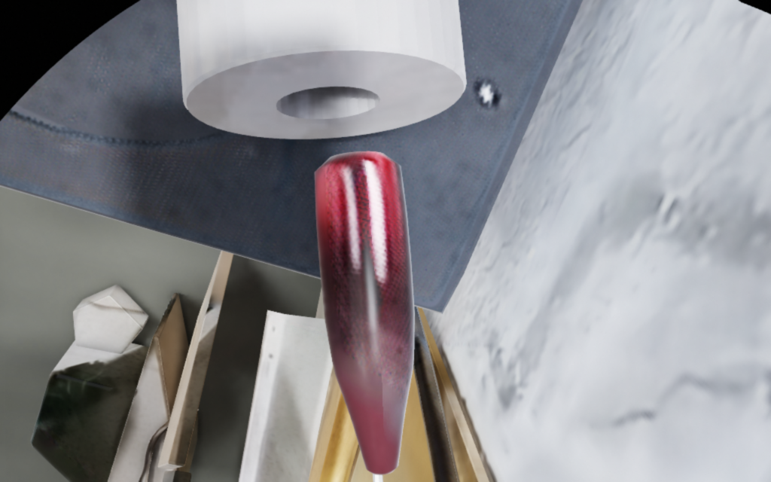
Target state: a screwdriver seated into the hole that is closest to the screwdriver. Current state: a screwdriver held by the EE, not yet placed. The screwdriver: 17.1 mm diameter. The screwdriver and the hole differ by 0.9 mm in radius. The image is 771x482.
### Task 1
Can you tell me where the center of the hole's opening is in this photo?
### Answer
(328, 104)

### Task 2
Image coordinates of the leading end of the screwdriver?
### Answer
(356, 156)

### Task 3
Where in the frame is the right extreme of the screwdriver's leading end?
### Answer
(393, 154)

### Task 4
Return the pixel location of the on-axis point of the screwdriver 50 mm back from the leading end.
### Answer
(377, 423)

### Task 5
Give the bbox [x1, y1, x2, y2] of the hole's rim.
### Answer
[275, 86, 380, 119]

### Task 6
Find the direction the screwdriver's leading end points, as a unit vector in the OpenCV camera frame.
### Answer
[-0.08, -1.00, 0.05]

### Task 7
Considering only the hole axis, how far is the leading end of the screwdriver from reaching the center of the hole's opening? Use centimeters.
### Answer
0.90 cm

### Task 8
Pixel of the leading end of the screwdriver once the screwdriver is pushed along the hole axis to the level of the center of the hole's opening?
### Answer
(352, 110)

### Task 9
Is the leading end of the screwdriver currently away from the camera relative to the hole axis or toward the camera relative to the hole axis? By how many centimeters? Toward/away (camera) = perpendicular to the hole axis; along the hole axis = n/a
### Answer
Away, 0.51 cm

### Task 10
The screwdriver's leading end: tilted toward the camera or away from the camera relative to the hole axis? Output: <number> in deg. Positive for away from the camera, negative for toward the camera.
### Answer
-2

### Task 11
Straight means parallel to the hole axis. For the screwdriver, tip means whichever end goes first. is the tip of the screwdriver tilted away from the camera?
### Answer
no

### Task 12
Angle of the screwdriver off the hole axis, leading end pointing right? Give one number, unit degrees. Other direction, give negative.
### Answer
0
